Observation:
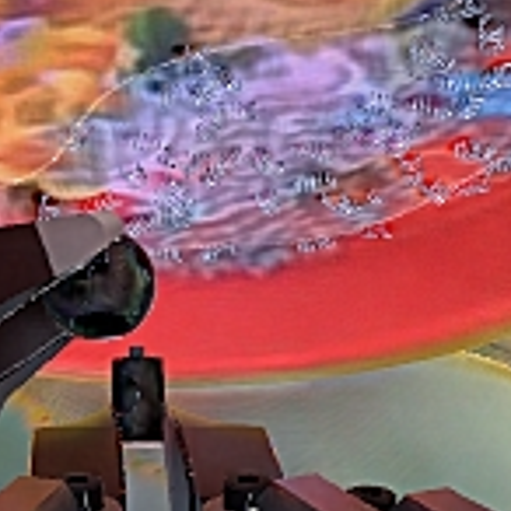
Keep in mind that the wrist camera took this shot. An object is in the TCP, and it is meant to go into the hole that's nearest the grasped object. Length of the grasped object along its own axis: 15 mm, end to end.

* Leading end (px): (137, 346)
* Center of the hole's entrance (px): (99, 324)
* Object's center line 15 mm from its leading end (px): (139, 442)
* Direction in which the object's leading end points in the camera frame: [-0.01, -0.99, 0.16]
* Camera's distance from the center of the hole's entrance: 23.3 cm
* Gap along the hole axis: 3 mm
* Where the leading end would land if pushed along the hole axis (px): (136, 329)
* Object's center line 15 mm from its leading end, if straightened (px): (140, 436)
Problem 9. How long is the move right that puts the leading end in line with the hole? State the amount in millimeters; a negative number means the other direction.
-6
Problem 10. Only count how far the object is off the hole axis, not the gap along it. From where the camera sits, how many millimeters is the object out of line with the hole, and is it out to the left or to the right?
6 mm, to the right
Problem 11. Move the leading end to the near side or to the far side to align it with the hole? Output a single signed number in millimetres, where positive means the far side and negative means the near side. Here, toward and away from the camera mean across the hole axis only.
-2
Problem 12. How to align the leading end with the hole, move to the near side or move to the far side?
Near side
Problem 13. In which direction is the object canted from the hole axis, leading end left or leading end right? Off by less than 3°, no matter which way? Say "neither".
neither
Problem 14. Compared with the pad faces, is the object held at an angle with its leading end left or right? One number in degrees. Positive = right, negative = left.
0
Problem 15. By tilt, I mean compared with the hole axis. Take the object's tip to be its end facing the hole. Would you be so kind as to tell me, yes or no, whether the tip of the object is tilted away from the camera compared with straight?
No
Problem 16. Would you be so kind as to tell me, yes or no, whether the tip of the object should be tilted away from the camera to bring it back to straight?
Yes
